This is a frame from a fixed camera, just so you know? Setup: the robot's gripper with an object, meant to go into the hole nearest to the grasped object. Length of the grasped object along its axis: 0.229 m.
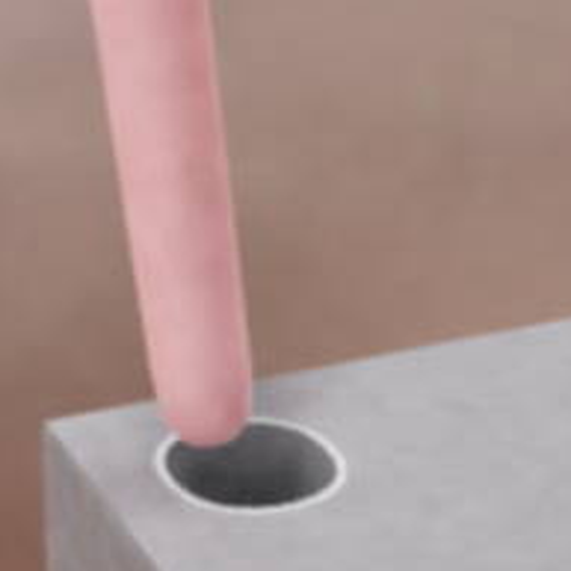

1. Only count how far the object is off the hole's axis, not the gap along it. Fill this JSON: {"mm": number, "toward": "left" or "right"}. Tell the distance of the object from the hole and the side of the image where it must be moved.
{"mm": 2, "toward": "right"}

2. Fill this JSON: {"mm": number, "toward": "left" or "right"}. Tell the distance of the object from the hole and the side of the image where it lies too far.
{"mm": 2, "toward": "left"}

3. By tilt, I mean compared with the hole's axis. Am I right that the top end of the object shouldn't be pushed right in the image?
No

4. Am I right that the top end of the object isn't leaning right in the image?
Yes

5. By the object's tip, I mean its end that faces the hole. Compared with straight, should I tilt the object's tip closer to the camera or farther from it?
Farther from the camera.

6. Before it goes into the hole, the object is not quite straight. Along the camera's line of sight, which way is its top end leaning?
Away from the camera
